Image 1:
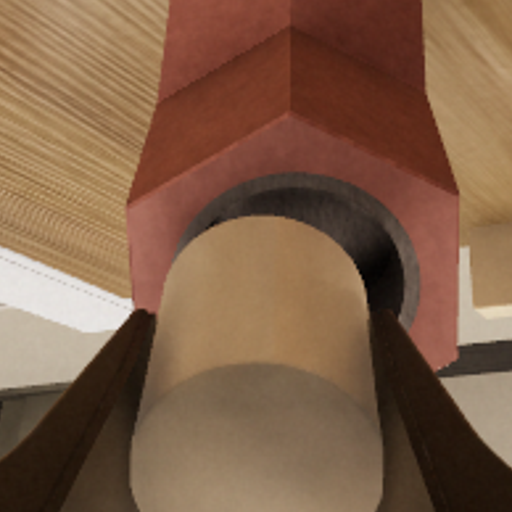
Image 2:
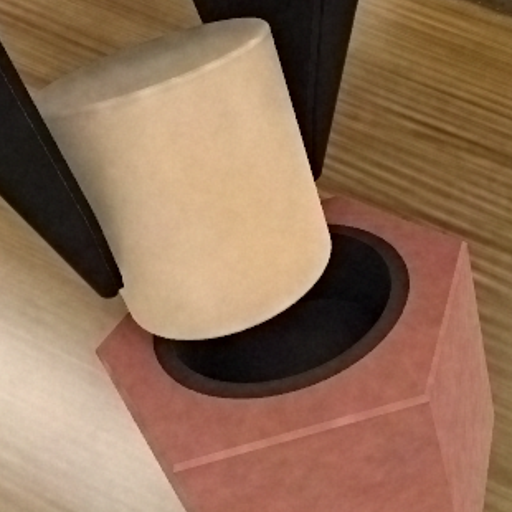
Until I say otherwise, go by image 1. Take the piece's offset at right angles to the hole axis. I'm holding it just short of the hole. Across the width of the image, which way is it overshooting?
To the left.
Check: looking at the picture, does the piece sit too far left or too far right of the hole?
Too far left
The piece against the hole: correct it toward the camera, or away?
away
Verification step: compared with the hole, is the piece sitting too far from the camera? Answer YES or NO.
NO
